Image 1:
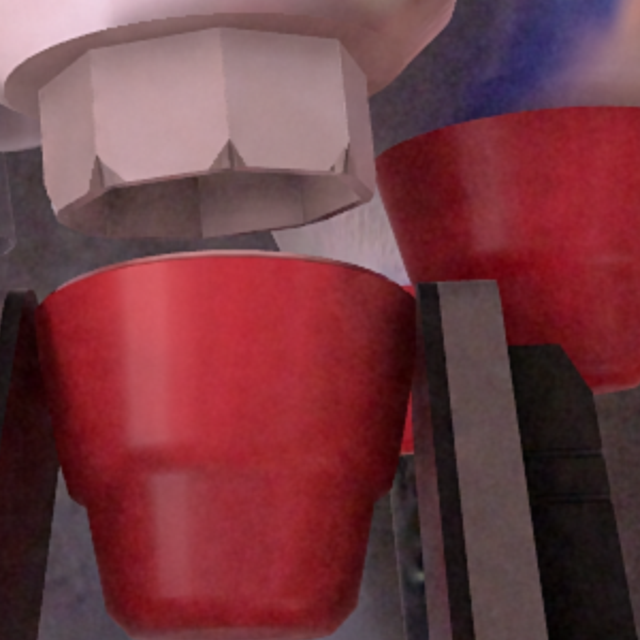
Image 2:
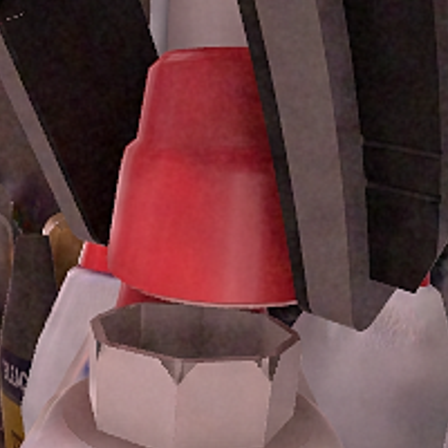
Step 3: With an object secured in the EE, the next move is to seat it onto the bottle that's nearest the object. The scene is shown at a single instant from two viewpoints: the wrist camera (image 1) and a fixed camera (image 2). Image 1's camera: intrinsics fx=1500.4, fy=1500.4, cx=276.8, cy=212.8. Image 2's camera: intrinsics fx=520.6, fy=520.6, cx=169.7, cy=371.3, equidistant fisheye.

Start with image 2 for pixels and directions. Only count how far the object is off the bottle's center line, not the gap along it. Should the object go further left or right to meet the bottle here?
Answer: left
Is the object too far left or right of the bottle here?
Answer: right
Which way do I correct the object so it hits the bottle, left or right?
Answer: left
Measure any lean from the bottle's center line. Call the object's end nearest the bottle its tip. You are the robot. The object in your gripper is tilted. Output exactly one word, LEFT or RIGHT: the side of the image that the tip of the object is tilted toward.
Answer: RIGHT
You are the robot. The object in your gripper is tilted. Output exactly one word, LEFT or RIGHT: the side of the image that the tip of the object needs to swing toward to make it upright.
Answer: LEFT
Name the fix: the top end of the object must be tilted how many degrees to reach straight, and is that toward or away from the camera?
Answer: 10 degrees away from the camera
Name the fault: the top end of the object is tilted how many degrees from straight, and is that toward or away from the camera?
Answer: 10 degrees toward the camera
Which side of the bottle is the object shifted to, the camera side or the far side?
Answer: The far side, 5.8 mm.
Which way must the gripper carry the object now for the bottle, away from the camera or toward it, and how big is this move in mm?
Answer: Toward the camera, 5.8 mm.
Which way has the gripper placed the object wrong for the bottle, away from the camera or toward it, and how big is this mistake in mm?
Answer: Away from the camera, 5.8 mm.
